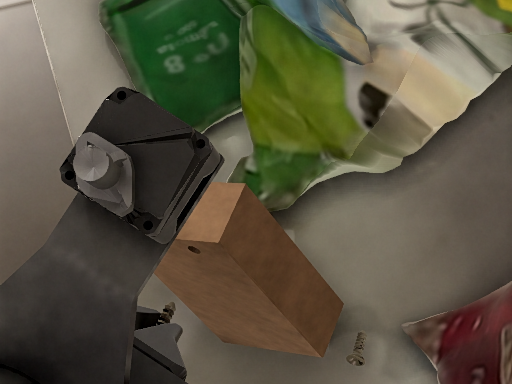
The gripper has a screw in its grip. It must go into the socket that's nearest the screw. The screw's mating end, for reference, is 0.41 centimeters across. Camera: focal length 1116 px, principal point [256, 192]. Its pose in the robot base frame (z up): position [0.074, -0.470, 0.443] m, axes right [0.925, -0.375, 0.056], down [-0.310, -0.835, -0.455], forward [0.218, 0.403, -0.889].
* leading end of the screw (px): [172, 302]
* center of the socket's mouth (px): [194, 249]
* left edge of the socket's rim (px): [187, 246]
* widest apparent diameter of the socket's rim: 14 px
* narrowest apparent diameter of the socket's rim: 5 px
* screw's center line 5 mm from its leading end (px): [166, 315]
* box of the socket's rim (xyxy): [187, 246, 200, 253]
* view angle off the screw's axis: 74°
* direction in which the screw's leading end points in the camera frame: [0.38, -0.84, 0.39]
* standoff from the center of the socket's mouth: 22.4 mm
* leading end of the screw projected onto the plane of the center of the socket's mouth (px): [198, 247]

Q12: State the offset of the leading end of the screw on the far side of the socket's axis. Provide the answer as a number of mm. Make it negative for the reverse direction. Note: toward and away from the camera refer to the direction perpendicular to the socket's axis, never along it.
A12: -3.9

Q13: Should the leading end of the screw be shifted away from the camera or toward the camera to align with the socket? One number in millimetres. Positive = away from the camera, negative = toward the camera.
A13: 3.9

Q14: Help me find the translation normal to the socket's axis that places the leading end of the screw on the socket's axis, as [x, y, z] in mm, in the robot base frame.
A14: [-1.2, 1.1, -3.6]

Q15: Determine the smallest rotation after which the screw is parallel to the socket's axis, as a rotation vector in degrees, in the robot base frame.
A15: [-2, 2, 1]

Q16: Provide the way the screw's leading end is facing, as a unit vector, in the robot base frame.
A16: [0.70, 0.71, 0.06]

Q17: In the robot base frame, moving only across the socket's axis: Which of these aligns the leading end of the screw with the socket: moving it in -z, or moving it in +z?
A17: -z

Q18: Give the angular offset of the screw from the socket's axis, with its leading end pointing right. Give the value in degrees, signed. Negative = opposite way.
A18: 0
